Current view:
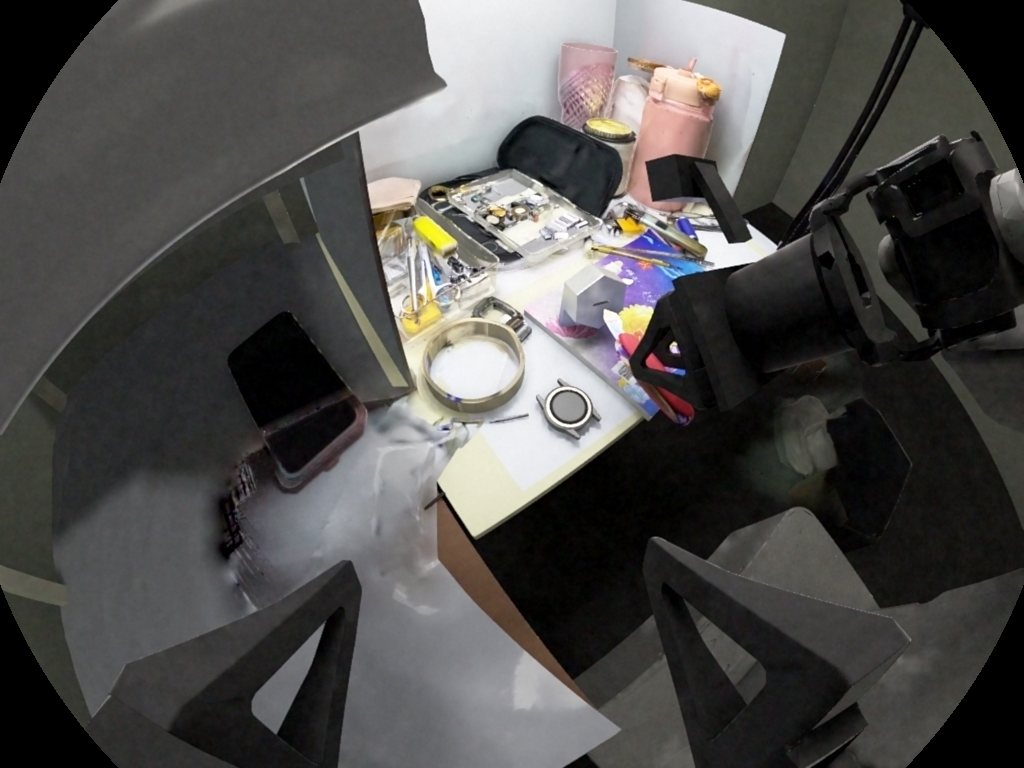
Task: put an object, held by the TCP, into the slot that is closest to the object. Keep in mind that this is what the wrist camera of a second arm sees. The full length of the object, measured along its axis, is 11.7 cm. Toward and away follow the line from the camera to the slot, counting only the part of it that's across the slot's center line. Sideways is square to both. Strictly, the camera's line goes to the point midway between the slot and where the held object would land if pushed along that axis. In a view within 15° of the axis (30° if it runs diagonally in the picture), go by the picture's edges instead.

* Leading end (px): (604, 309)
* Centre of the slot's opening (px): (601, 303)
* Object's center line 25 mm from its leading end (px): (621, 330)
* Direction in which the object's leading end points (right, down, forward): [-0.40, -0.75, 0.53]
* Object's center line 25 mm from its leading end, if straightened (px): (620, 326)
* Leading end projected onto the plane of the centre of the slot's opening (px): (602, 307)
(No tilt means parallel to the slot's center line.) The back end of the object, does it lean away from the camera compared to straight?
Yes
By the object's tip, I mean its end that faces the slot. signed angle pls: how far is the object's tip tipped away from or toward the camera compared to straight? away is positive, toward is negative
-10°
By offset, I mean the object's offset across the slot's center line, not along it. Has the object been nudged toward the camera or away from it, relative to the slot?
Away from it
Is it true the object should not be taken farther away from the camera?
Yes
